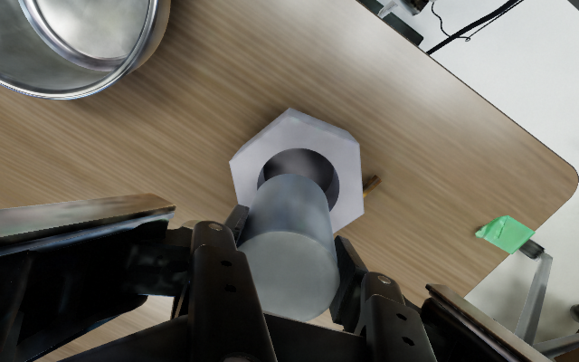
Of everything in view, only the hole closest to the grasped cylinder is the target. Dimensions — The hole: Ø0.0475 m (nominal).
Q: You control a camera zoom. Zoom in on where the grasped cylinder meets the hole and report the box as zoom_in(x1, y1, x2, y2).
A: zoom_in(150, 80, 390, 320)
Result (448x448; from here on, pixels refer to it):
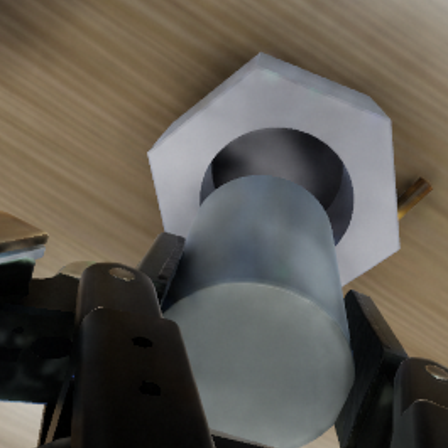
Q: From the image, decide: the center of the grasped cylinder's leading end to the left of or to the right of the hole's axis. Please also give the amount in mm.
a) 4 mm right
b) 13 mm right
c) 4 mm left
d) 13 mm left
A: c
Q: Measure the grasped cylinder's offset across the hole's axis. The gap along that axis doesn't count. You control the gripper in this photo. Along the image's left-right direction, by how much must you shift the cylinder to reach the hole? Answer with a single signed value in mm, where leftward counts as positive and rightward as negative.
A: -4 mm
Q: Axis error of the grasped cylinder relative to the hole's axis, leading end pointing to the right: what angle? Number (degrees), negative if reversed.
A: 1
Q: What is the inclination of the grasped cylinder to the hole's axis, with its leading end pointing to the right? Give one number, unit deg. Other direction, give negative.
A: 1
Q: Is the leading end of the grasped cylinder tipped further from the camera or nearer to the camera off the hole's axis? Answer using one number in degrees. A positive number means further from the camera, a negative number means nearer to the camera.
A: -1
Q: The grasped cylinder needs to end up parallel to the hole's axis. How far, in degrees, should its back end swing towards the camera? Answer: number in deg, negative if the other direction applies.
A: 1
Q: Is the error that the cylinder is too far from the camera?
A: Yes
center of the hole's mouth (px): (276, 202)
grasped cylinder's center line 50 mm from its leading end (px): (250, 339)
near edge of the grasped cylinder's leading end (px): (264, 174)
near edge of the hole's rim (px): (280, 127)
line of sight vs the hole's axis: 21°
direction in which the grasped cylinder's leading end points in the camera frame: [0.05, -0.35, 0.93]
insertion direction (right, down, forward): [0.03, -0.33, 0.94]
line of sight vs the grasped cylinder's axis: 26°
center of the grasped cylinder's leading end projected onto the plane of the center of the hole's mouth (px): (262, 235)
